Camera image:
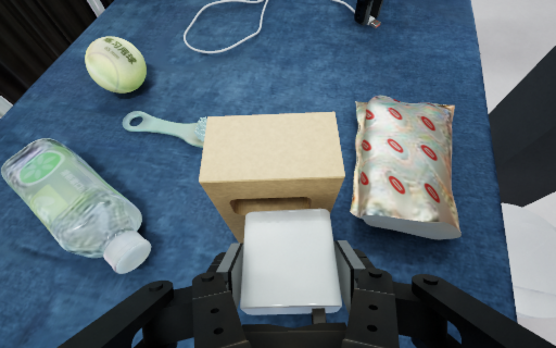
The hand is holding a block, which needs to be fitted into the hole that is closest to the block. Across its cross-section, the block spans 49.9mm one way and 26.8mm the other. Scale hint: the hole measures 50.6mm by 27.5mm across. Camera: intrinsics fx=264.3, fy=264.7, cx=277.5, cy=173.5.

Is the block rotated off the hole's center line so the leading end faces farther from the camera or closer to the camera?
farther
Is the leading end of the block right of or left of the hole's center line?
right
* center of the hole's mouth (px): [271, 206]
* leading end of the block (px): [287, 219]
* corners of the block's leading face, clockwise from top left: [243, 211], [330, 207], [326, 226], [251, 229]
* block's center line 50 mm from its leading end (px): [291, 309]
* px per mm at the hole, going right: 1.6
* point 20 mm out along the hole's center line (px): [271, 237]
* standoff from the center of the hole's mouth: 0.93 cm
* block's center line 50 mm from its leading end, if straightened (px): [291, 310]
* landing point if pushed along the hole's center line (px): [287, 205]
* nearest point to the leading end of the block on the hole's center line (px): [271, 220]
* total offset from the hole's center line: 1.04 cm
